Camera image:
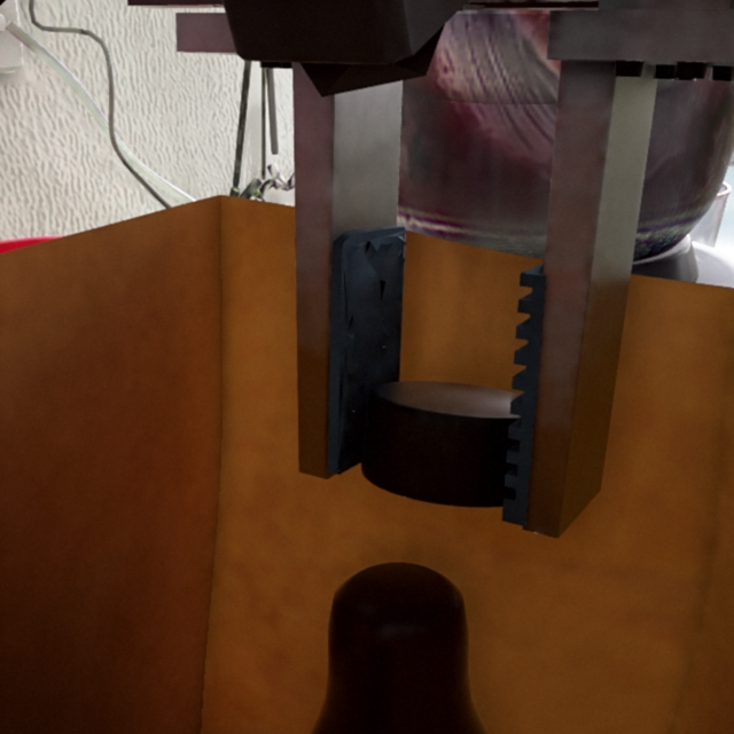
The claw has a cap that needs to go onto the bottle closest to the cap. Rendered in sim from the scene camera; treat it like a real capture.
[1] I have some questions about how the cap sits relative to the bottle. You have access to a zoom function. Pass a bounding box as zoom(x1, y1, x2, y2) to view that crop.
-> zoom(280, 320, 670, 710)
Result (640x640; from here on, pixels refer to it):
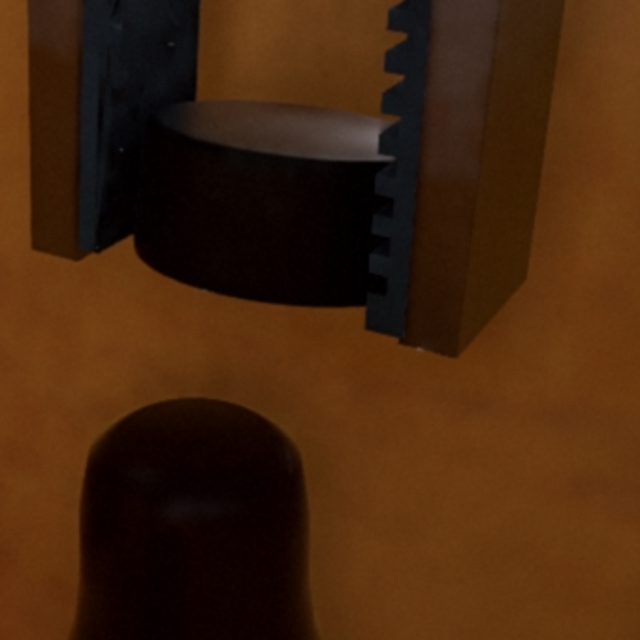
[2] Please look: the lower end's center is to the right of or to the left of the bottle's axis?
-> Right
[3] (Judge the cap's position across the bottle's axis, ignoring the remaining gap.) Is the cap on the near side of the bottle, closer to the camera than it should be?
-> Yes
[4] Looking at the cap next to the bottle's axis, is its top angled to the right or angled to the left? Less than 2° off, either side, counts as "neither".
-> Right
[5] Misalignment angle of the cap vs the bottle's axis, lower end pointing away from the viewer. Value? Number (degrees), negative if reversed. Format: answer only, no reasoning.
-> -12
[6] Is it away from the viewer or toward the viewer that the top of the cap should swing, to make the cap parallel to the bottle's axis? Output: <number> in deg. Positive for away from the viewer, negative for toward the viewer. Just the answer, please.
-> -12
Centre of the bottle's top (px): x=193, y=440
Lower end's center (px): x=278, y=263
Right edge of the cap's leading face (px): x=424, y=278
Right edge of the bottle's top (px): x=286, y=441
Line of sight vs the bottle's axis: 56°
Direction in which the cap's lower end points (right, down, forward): [-0.09, 0.98, 0.17]
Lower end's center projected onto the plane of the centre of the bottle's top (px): x=275, y=461
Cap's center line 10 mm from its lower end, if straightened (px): x=279, y=178
